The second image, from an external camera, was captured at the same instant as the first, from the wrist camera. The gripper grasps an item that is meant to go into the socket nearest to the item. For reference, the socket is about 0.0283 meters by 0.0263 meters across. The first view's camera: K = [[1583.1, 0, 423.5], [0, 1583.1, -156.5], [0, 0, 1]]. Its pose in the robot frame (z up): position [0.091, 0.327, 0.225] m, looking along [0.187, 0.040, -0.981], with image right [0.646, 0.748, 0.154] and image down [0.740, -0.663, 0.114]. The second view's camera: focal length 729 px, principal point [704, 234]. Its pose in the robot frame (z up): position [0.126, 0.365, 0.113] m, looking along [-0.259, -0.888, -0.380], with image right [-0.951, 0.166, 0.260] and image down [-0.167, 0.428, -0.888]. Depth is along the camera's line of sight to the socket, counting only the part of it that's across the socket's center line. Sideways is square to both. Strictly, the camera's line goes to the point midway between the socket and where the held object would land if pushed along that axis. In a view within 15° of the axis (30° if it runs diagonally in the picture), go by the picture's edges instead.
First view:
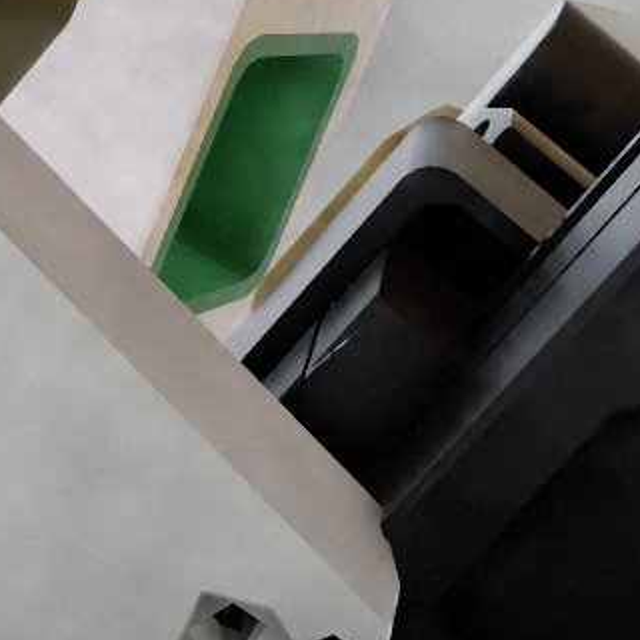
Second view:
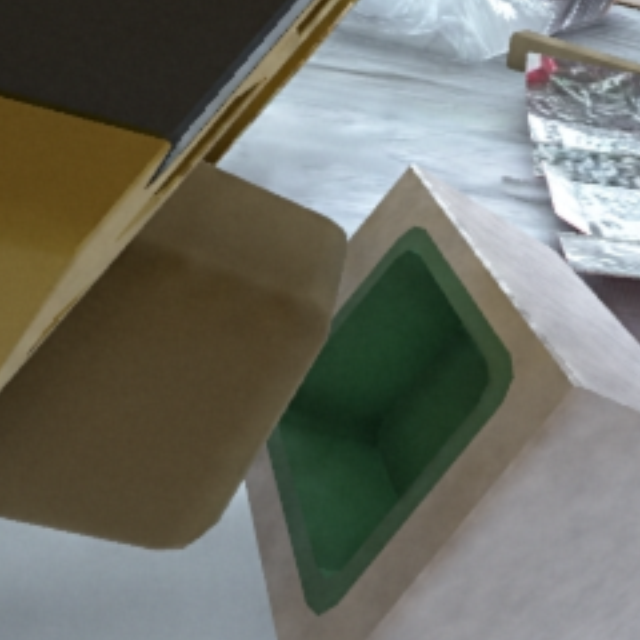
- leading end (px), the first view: [346, 194]
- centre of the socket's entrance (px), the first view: [252, 175]
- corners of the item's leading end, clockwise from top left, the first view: [395, 124], [446, 93], [304, 254], [234, 307]
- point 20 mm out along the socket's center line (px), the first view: [410, 260]
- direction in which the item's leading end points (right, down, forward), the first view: [-0.73, -0.66, 0.19]
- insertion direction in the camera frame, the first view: [-0.86, -0.37, 0.36]
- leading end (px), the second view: [289, 372]
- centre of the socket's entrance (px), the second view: [372, 394]
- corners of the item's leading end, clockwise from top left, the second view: [358, 228], [338, 328], [198, 564], [255, 403]
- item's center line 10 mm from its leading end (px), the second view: [172, 332]
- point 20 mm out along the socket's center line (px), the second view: [178, 333]
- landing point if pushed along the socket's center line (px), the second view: [389, 403]
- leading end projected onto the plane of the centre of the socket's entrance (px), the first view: [258, 147]

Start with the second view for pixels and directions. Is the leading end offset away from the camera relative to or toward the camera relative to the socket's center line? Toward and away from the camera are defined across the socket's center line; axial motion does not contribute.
toward

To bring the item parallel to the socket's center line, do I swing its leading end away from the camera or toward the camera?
away

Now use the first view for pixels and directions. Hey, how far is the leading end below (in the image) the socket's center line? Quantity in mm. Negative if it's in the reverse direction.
-3
